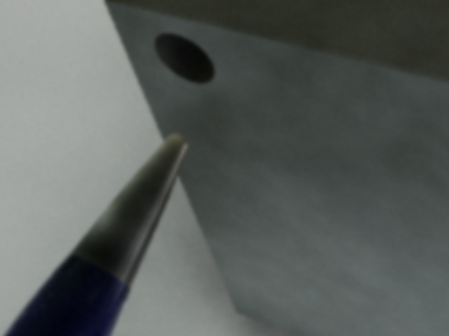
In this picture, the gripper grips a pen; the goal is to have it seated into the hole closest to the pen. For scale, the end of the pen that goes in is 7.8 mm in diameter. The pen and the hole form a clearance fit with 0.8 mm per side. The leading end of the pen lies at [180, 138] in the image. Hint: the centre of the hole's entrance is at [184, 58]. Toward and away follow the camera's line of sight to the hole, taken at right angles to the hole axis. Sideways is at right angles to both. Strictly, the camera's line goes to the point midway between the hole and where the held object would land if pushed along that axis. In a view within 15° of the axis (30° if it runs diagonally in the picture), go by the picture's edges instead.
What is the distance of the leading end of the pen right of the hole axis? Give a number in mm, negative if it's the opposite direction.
5.8
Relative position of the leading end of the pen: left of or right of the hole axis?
right
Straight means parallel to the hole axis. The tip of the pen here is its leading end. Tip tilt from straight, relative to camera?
12.6° toward the camera.
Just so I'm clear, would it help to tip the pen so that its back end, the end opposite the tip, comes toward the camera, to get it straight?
Yes
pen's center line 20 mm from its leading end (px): [94, 279]
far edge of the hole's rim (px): [174, 73]
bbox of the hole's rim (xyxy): [154, 33, 214, 83]
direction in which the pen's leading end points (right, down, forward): [0.45, -0.79, 0.42]
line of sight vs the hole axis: 59.2 degrees
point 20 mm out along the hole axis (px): [99, 172]
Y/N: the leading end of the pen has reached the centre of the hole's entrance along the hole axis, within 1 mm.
no
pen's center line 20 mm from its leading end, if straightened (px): [90, 267]
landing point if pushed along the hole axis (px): [221, 80]
